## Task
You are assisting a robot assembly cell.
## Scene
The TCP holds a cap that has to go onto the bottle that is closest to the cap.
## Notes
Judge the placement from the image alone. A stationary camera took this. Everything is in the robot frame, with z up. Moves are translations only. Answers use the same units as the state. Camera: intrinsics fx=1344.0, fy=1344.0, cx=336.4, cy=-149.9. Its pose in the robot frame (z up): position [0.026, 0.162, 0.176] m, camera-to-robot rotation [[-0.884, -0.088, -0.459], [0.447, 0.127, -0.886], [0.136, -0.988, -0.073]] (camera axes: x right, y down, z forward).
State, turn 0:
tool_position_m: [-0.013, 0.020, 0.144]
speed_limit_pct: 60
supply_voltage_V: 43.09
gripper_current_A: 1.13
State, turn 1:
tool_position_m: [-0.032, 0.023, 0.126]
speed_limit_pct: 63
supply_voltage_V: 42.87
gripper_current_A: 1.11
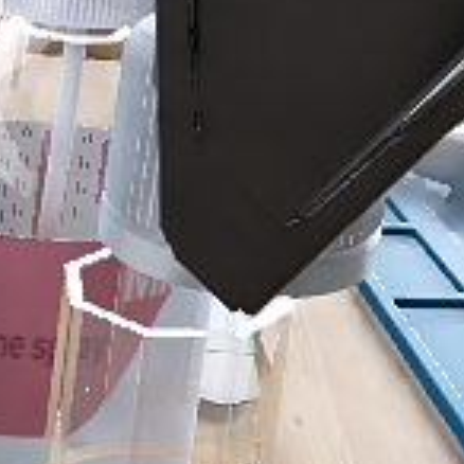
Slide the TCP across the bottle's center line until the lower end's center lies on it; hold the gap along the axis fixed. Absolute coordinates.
[-0.026, 0.021, 0.126]
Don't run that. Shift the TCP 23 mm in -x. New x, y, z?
[-0.055, 0.023, 0.126]
